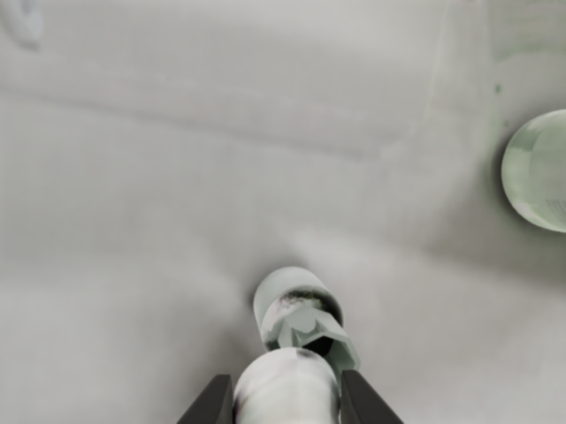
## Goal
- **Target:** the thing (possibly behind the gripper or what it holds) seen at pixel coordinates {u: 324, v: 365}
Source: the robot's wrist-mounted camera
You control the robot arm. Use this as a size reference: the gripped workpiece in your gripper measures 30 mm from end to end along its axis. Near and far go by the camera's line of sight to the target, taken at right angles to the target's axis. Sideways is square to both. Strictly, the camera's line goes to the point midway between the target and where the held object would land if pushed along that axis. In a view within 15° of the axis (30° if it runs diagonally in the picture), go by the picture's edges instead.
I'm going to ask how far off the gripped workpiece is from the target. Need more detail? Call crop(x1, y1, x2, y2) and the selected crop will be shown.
crop(170, 164, 430, 424)
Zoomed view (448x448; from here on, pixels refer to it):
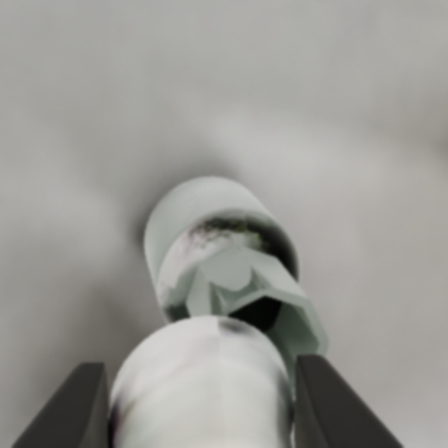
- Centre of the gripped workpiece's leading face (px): (198, 395)
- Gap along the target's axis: 14 mm
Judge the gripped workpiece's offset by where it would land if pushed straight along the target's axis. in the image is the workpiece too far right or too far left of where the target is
too far left
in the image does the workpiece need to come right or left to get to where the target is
right
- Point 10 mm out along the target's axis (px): (281, 374)
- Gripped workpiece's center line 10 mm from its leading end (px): (201, 437)
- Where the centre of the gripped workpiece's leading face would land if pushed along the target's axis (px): (186, 355)
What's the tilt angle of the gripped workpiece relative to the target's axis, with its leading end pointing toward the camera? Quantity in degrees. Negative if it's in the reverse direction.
3
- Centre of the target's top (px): (266, 347)
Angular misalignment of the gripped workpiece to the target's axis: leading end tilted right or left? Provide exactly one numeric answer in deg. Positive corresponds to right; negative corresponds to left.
7
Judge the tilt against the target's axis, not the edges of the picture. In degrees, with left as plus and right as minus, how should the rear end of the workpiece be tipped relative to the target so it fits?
-7°
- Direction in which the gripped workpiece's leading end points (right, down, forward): [-0.02, -0.16, 0.99]
